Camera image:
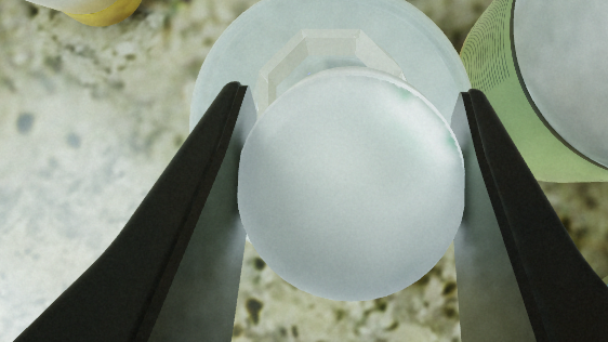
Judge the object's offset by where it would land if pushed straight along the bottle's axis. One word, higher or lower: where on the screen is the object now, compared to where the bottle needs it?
lower

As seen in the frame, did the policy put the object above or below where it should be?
Below

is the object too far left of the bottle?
no

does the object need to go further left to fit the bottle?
yes

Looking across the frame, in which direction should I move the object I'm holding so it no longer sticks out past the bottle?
To the left.

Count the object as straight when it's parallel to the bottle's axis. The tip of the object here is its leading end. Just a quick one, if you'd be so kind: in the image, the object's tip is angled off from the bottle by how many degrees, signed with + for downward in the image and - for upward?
-10°

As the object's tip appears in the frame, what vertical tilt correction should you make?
Tip tilted down

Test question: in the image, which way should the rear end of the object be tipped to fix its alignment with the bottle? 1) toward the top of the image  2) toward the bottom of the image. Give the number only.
1
